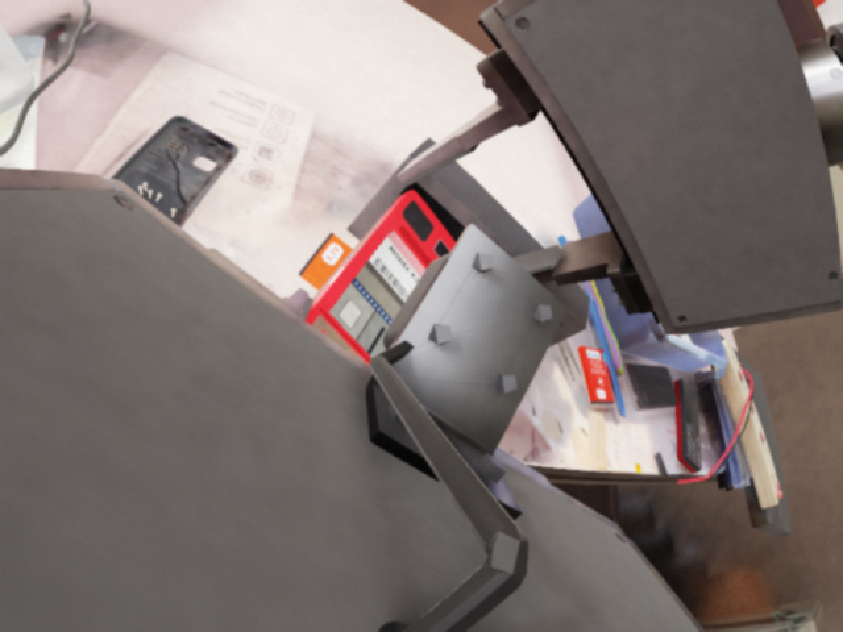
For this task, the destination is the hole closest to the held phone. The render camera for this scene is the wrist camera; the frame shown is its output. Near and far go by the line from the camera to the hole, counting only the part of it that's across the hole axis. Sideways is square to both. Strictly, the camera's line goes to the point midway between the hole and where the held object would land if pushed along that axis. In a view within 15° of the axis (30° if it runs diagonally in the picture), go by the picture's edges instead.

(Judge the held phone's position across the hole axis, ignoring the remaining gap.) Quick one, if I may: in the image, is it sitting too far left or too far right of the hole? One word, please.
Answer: left
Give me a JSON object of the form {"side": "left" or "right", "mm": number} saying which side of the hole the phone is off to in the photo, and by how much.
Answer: {"side": "left", "mm": 2}
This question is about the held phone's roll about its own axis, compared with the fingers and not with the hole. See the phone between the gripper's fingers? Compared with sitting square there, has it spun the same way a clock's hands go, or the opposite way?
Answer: It has spun the same way as a clock's hands, by 13°.
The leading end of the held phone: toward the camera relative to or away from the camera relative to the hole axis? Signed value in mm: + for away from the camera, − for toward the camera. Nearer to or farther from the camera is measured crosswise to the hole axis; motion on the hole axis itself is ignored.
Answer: 4
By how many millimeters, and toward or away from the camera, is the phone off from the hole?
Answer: 4 mm away from the camera.
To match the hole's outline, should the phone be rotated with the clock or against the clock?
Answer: against
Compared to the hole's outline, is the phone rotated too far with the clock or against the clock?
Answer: with
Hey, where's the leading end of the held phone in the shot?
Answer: (430,224)
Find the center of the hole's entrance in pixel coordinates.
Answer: (438,220)
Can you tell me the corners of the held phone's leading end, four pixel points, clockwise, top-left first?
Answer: (398,198), (414,188), (462,250), (445,258)
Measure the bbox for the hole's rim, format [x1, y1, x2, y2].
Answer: [396, 179, 482, 259]
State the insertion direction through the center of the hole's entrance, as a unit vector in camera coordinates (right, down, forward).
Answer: [0.37, -0.64, 0.67]
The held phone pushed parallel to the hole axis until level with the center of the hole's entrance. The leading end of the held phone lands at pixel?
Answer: (431,222)
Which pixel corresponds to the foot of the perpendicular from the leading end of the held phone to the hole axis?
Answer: (437,221)
